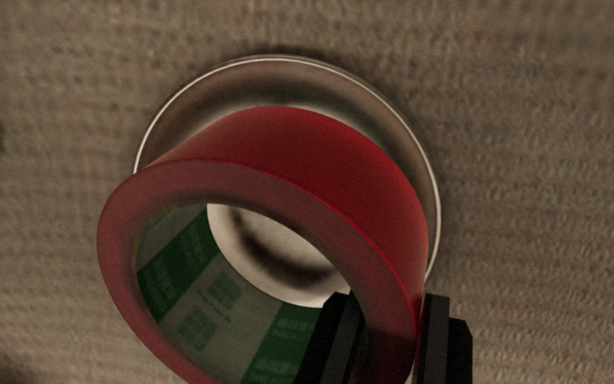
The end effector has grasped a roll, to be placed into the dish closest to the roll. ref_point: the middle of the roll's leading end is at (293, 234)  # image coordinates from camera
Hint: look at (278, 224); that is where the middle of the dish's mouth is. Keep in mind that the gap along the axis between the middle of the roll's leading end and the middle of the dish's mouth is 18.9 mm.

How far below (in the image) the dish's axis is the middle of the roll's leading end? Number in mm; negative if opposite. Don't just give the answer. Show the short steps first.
Leading end at (293, 234), dish at (278, 224)
Gap along the axis ≈ 18.9 mm
Pushed straight in, it lands at (303, 218)
Its miss has a component of 6.7 px toward the top of the picture
Scale that way ≈ 2.17 px/mm
Offset = 6.7 / 2.17 = 3.1 mm
Answer: -3.1
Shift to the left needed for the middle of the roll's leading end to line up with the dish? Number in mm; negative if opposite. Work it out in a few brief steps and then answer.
Leading end at (293, 234), dish at (278, 224)
Gap along the axis ≈ 18.9 mm
Pushed straight in, it lands at (303, 218)
Its miss has a component of 24.4 px to the right
Scale that way ≈ 2.26 px/mm
Offset = 24.4 / 2.26 = 10.8 mm
Answer: 10.8
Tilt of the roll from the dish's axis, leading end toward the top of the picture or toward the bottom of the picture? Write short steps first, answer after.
Leading end at (293, 234)
30 mm back along its center line: (262, 285)
If it were straight, that would be at (274, 268)
The difference has a component of 19.0 px toward the bottom of the picture
At about 2.8 px/mm, that's 19.0 / 2.8 = 6.8 mm
Its rear end leans asin(6.8 / 30) = 13° that way, so its leading end points toward the top of the picture
Answer: Up
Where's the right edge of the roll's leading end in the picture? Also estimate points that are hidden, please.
(428, 253)
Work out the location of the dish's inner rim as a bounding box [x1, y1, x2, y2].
[135, 62, 434, 353]
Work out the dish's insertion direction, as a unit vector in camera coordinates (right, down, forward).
[0.13, -0.30, 0.94]
